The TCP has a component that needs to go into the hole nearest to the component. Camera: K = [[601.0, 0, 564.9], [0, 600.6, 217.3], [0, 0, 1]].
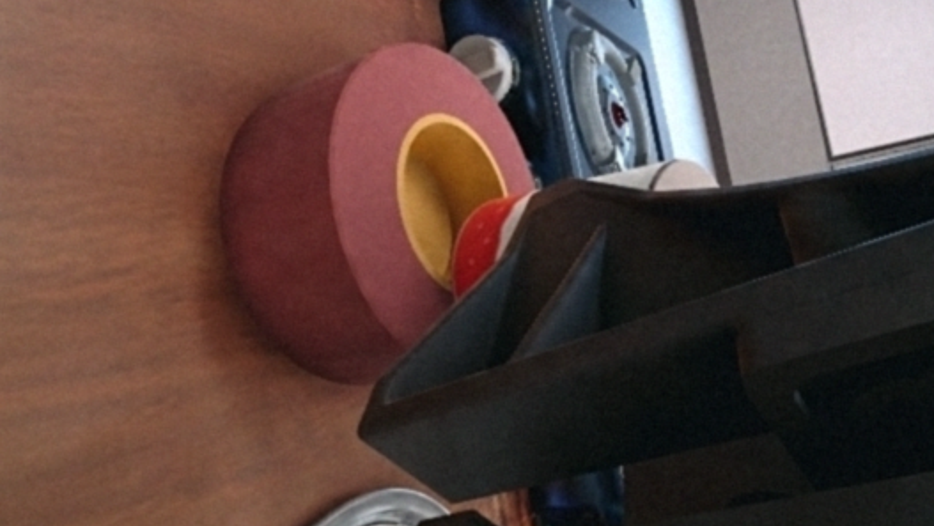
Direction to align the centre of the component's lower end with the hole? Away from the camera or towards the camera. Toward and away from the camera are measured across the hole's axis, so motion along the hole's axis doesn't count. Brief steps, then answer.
Leading end at (510, 276), hole at (462, 204)
Gap along the axis ≈ 6.4 mm
Pushed straight in, it lands at (491, 279)
Its miss has a component of 12.8 px away from the camera
Scale that way ≈ 1.93 px/mm
Offset = 12.8 / 1.93 = 6.6 mm
Answer: Towards

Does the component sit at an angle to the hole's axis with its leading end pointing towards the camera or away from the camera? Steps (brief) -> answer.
If it were straight, the component would be seen about 59° from end-on
It's seen about 45° from end-on
Its rear end leans 59 - 45 = 14° towards the camera, so its leading end points away from the camera
Answer: Away

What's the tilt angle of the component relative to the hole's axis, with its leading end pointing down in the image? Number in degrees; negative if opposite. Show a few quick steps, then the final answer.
Leading end at (510, 276)
10 mm back along its center line: (535, 273)
If it were straight, that would be at (539, 270)
The difference has a component of 1.3 px down in the image
At about 3.54 px/mm, that's 1.3 / 3.54 = 0.4 mm
Its rear end leans asin(0.4 / 10) = 2° that way, so its leading end points up in the image
Answer: -2

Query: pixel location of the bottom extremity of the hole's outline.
(480, 287)

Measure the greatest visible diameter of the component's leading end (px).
156

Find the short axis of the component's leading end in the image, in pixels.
111

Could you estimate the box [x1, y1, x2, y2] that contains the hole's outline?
[404, 122, 508, 288]

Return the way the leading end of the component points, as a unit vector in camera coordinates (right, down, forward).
[-0.77, 0.14, 0.63]
